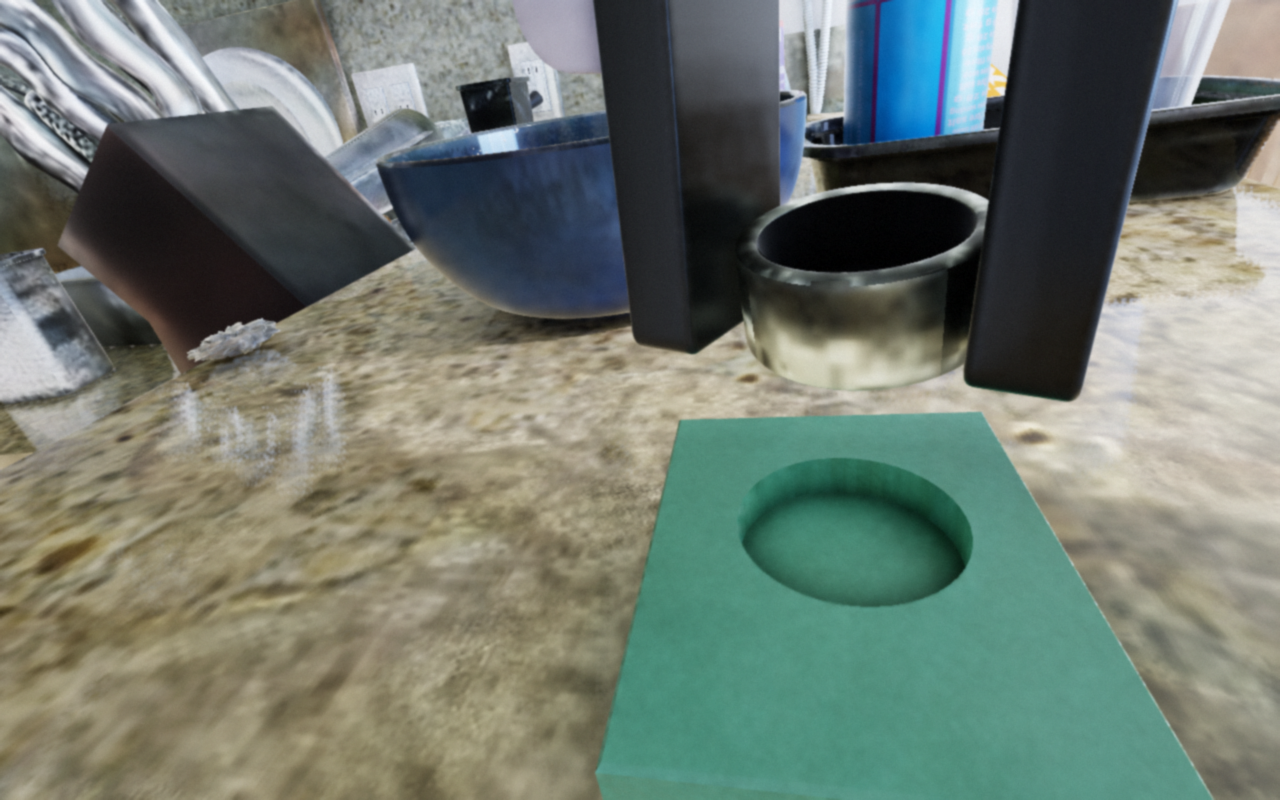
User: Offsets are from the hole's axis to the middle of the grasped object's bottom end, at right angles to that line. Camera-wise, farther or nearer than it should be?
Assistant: Nearer
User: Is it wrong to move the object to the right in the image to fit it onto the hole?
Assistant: Yes
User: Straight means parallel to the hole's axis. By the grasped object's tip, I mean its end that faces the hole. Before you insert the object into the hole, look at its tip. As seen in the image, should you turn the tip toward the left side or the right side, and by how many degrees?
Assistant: The left side, 2 degrees
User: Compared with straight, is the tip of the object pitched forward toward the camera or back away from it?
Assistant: The tip is pitched back away from the camera.
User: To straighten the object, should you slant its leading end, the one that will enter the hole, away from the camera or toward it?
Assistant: toward
